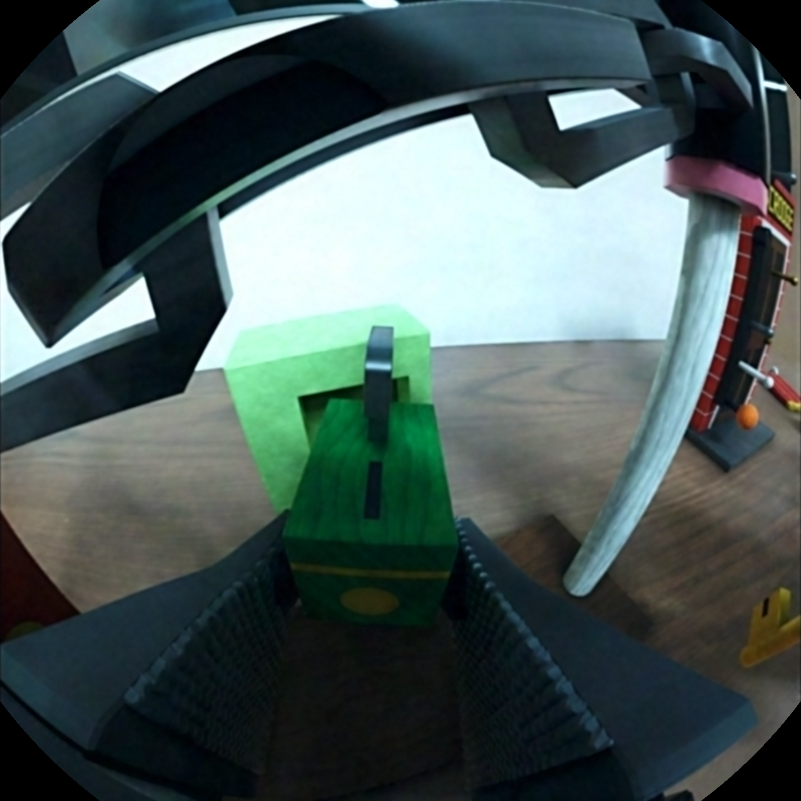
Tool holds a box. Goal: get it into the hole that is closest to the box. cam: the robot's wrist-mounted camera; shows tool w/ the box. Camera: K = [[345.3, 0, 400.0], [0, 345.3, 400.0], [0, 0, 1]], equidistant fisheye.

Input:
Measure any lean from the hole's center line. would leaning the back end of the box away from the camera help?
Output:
yes
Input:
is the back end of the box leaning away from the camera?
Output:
no
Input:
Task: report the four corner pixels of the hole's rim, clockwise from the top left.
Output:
[296, 396], [409, 375], [413, 464], [319, 485]
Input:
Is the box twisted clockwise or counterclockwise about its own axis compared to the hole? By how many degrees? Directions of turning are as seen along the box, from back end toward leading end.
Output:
7° clockwise
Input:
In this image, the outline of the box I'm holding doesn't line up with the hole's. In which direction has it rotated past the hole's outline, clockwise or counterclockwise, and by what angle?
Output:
Clockwise, 7°.
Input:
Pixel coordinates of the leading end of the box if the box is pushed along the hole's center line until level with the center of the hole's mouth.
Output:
[374, 434]
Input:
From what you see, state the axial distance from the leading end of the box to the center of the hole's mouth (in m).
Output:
0.0072
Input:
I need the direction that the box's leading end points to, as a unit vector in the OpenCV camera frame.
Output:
[-0.01, -0.46, 0.89]
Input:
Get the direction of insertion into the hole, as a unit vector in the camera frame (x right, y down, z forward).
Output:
[-0.28, -0.48, 0.83]
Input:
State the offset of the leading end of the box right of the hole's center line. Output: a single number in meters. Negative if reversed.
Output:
0.0046
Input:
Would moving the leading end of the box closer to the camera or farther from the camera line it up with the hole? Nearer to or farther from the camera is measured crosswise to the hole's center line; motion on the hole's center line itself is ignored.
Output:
closer
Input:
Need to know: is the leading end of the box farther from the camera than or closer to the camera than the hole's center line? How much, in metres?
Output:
0.0019 m farther
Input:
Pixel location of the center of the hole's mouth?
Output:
[360, 434]
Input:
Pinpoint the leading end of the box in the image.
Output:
[379, 446]
